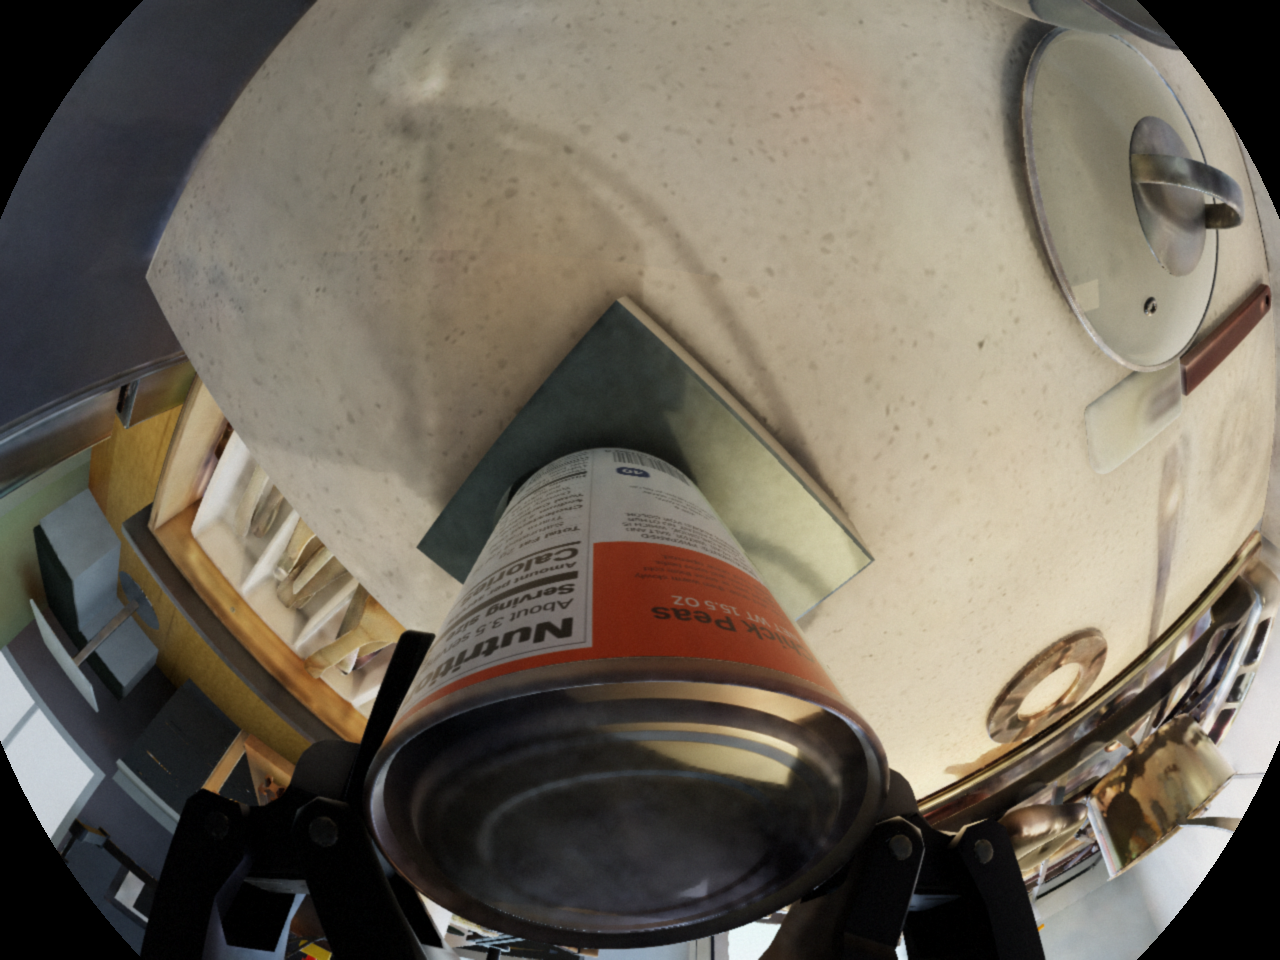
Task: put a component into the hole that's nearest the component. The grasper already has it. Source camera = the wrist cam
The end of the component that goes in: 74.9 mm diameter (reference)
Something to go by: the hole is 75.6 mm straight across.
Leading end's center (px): (608, 556)
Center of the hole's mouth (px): (591, 554)
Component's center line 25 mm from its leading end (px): (611, 591)
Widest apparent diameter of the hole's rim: 208 px
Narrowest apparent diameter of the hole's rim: 171 px
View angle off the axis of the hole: 35 deg
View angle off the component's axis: 24 deg
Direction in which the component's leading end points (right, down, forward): [-0.09, -0.25, 0.96]
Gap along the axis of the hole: 10 mm
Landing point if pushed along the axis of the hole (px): (612, 541)
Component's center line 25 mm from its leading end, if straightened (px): (598, 603)

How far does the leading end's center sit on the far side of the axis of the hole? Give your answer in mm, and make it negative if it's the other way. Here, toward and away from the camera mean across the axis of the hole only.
-7

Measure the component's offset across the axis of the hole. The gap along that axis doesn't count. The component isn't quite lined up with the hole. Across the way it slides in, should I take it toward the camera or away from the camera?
away

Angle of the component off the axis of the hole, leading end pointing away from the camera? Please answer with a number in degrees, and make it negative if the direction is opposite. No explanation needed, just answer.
12

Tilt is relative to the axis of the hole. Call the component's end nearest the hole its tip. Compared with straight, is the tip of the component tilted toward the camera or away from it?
The tip is tilted 12° away from the camera.

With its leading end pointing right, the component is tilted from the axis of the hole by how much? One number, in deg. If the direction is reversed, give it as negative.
-6

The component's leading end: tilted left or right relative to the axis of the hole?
Left
